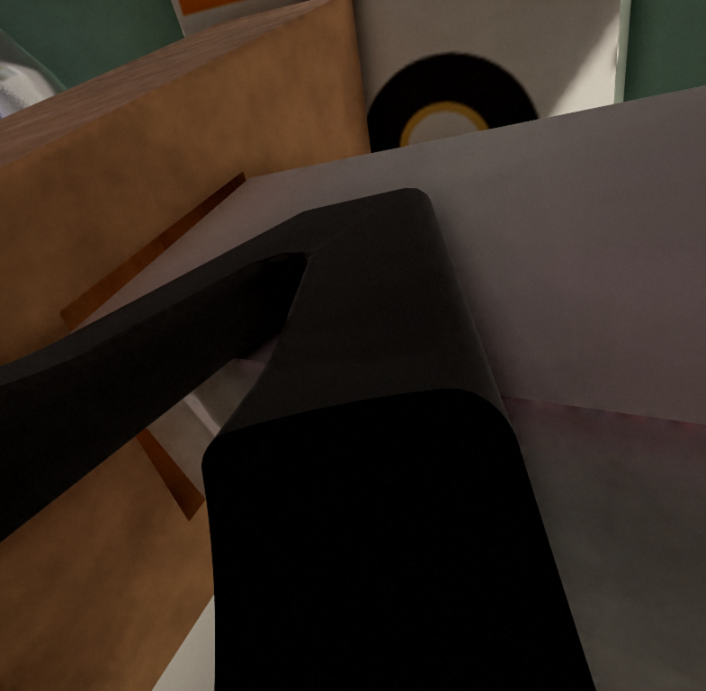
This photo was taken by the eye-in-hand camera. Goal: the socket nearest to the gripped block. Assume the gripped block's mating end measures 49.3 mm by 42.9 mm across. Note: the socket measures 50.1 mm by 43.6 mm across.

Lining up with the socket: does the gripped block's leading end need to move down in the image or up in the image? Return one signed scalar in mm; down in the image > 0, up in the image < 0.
0
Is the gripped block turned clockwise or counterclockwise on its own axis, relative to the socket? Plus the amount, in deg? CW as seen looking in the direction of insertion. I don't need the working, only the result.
Counterclockwise, 3°
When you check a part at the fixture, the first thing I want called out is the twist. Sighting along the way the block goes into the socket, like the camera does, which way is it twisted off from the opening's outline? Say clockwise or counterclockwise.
counterclockwise
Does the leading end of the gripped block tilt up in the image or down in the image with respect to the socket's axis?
Down
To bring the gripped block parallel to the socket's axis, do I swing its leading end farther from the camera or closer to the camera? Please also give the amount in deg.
Closer, 11°
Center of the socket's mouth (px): (215, 351)
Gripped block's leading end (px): (244, 360)
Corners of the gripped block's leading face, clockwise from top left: (68, 334), (250, 176), (348, 376), (239, 540)
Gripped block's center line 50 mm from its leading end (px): (559, 392)
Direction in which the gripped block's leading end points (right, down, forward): [-0.71, -0.05, 0.70]
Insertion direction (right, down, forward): [-0.81, -0.17, 0.56]
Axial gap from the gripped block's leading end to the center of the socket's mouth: 7 mm
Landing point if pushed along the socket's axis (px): (215, 353)
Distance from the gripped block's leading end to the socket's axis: 0 mm
